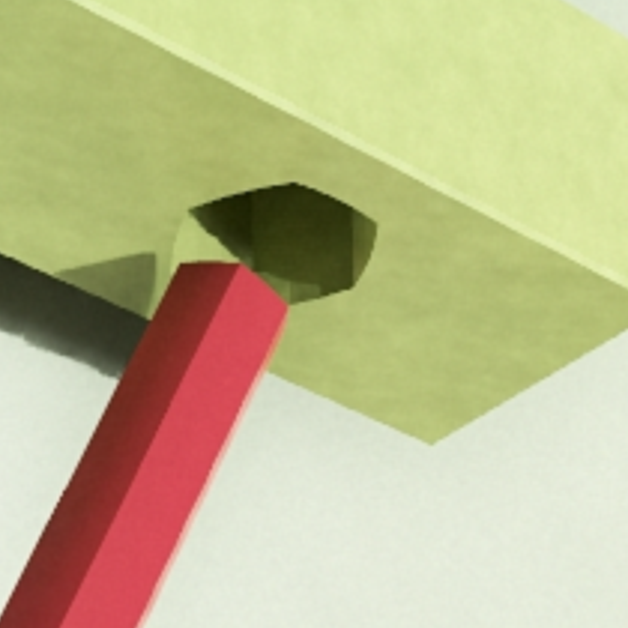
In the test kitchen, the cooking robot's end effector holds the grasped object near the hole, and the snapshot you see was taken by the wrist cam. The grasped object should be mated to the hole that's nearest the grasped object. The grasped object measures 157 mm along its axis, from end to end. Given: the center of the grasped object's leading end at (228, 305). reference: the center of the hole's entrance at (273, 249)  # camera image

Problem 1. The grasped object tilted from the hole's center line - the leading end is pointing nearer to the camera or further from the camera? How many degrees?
8° further
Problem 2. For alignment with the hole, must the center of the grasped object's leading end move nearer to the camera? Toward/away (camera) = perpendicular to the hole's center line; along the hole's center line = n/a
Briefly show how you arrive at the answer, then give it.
Leading end at (228, 305), hole at (273, 249)
Gap along the axis ≈ 3.1 mm
Pushed straight in, it lands at (228, 265)
Its miss has a component of 15.4 px further from the camera
Scale that way ≈ 9.21 px/mm
Offset = 15.4 / 9.21 = 1.7 mm
So: Yes
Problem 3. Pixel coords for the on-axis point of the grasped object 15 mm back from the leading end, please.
(142, 480)
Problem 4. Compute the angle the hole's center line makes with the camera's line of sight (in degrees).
54
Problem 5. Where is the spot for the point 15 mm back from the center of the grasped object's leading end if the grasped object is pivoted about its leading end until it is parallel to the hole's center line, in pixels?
(227, 510)
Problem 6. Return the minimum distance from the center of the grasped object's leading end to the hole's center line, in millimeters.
3.3
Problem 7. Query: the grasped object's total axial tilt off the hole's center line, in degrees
22
